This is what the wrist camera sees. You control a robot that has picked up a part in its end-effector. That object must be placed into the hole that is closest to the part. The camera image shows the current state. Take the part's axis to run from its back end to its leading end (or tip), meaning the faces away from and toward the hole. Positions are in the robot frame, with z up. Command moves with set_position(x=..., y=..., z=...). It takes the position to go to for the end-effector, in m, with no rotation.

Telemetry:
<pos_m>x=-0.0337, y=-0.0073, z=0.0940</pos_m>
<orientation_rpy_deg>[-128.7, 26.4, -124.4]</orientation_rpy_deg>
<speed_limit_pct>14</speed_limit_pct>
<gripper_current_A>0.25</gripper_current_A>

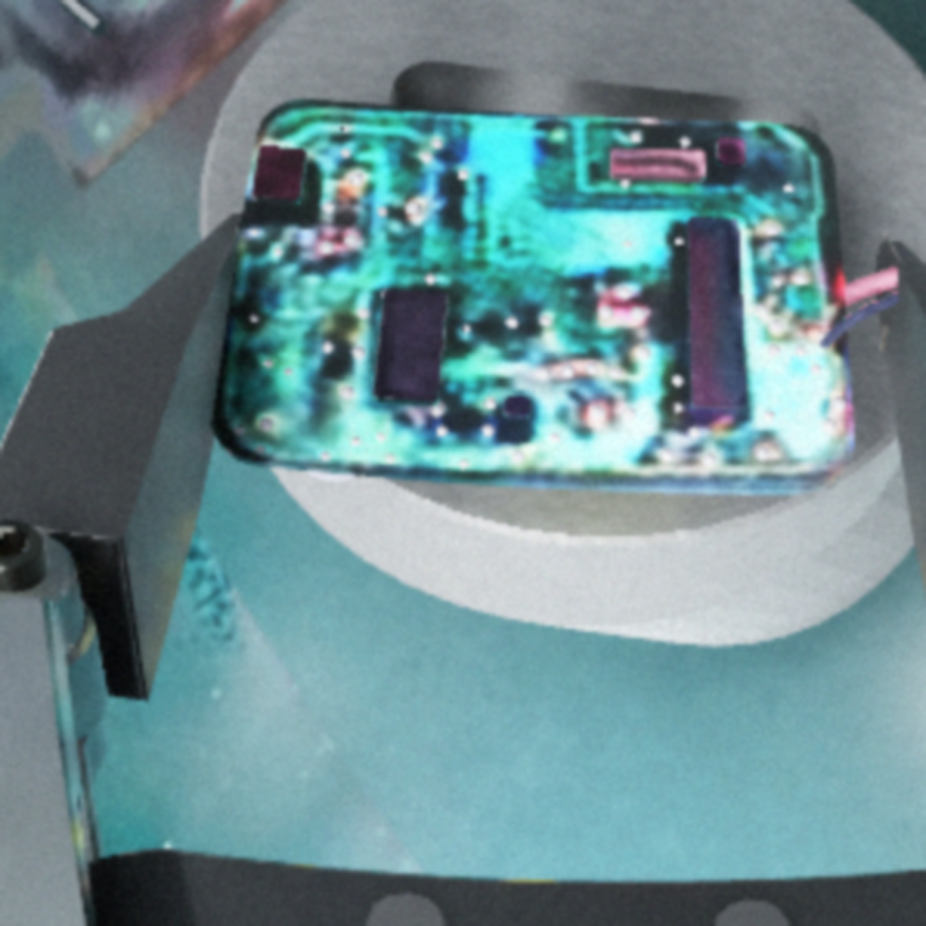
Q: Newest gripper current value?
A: 0.25 A
